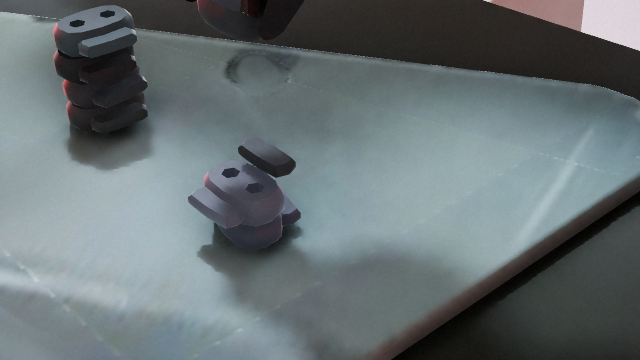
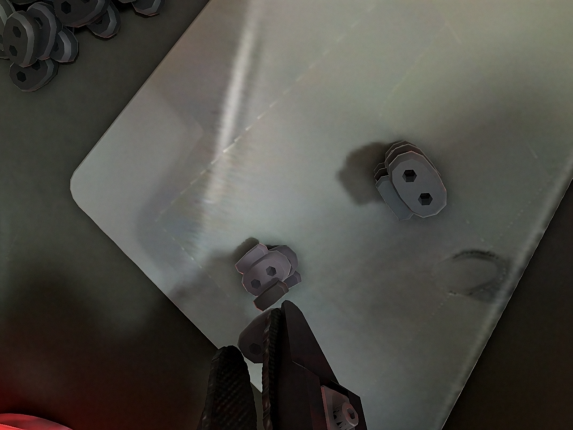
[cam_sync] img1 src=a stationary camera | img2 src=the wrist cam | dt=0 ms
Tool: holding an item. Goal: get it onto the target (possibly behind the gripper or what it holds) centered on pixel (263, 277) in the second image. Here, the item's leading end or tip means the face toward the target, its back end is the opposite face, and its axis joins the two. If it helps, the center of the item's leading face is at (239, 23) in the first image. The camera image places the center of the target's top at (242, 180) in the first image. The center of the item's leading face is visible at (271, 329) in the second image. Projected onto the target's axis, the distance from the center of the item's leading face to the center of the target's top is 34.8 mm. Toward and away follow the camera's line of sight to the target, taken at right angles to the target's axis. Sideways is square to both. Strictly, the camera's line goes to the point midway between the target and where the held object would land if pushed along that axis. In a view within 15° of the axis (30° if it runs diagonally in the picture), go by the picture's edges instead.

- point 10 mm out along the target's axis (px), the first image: (239, 144)
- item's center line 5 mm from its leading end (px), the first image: (238, 3)
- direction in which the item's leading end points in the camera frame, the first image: [0.03, 0.81, 0.58]
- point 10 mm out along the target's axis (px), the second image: (256, 289)
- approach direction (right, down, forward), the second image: [0.24, -0.31, 0.92]
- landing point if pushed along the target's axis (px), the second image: (295, 282)
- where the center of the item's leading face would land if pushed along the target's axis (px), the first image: (250, 150)

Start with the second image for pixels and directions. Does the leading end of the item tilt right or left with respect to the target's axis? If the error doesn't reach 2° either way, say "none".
none
